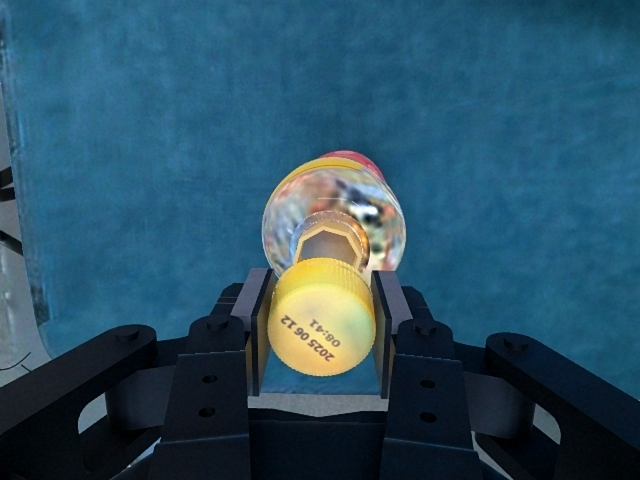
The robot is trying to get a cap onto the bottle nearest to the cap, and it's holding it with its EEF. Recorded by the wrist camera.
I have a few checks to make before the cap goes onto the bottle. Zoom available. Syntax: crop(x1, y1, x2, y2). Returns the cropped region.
crop(200, 210, 400, 410)
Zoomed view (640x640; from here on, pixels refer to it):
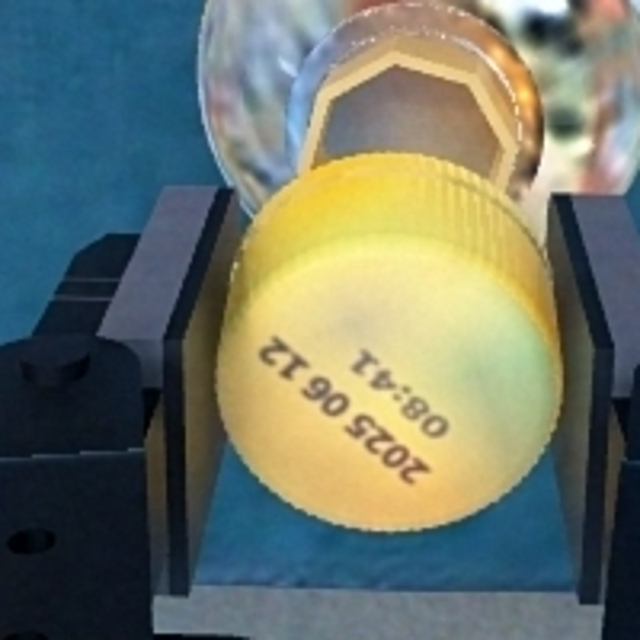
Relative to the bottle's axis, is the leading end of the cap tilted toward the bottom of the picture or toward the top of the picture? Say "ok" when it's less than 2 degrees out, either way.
Up
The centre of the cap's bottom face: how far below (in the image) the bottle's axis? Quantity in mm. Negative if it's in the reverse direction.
4.9
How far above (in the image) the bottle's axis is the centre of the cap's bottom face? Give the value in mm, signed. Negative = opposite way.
-4.9
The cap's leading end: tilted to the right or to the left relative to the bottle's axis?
Left
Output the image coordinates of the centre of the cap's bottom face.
(391, 297)
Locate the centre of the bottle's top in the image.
(407, 160)
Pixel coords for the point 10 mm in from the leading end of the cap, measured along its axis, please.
(389, 354)
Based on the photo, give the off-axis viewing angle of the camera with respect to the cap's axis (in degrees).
30
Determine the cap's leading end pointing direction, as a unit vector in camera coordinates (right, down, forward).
[0.02, -0.40, 0.92]
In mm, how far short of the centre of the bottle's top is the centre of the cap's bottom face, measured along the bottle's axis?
Hard to tell when looking along the axis: probably 32 to 51 mm. A side view would help.
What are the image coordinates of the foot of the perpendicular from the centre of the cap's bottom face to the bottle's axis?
(385, 247)
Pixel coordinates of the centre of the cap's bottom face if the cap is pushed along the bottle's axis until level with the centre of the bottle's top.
(411, 201)
